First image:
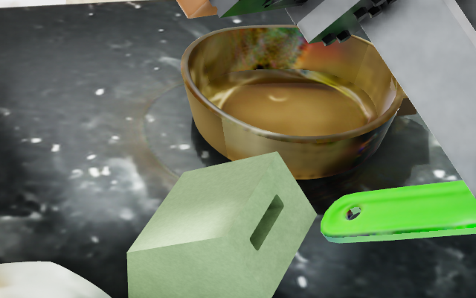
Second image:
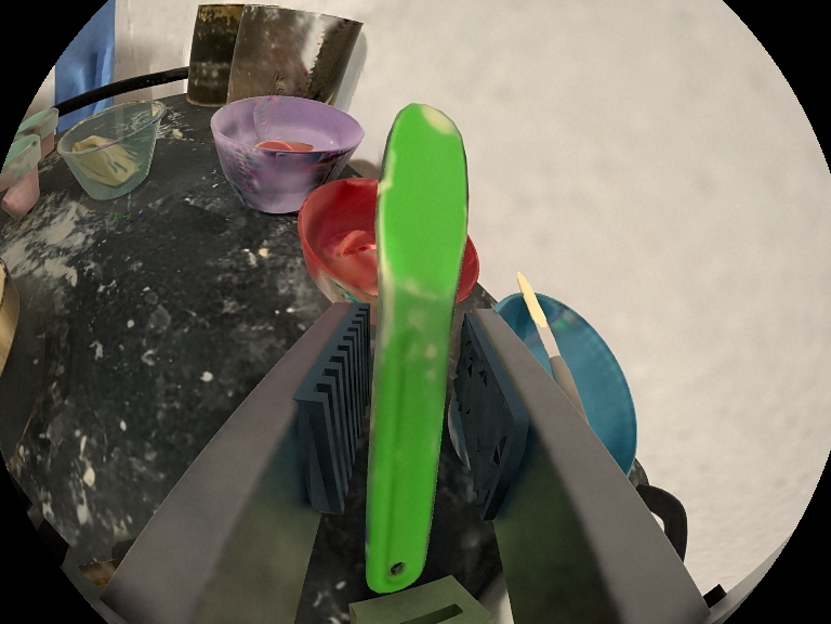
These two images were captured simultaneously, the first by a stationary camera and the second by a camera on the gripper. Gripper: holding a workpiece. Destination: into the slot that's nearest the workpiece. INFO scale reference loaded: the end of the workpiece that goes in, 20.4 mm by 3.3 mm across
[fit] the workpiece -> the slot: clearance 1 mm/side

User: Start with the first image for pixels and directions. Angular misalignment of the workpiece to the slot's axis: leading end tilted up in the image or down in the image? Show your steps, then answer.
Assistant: Leading end at (324, 219)
50 mm back along its center line: (467, 206)
If it were straight, that would be at (465, 196)
The difference has a component of 10.3 px down in the image
At about 3.47 px/mm, that's 10.3 / 3.47 = 3.0 mm
Its back end leans asin(3.0 / 50) = 3° that way, so its leading end points up in the image
So: Up
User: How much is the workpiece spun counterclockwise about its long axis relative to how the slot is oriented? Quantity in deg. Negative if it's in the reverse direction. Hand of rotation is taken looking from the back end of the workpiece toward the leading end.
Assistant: 5
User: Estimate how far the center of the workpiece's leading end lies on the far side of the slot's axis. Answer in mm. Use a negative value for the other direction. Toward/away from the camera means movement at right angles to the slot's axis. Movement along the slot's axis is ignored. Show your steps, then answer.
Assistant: The first image: leading end at (324, 219), slot at (267, 222)
The second image: leading end at (395, 588), slot at (432, 618)
Let g be the gap along the axis, d the offset away from the first image's camera, and s the offset downward in the first image
s ≈ 2.4 mm
In the first image it looks 18.2 mm out along the axis: 0.79 g + 0.61 d = 18.2
In the second image it looks -13.5 mm across the axis (right is positive): -1.0 d - 0.06 s = -13.5
Solving: g = 12.7 mm, d = 13.4 mm
So: 13.4
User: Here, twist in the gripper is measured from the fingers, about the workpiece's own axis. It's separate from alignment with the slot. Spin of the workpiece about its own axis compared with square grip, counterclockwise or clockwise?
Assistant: Counterclockwise
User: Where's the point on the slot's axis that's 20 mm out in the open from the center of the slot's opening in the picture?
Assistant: (318, 213)
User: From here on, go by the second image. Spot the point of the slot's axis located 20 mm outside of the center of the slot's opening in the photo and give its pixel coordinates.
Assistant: (439, 586)
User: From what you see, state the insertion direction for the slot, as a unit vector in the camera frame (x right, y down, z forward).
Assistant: [-0.08, 1.00, -0.03]
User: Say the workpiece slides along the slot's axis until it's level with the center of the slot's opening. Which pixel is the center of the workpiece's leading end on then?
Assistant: (393, 608)
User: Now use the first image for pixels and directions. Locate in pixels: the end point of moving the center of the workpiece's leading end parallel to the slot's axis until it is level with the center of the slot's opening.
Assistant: (293, 225)
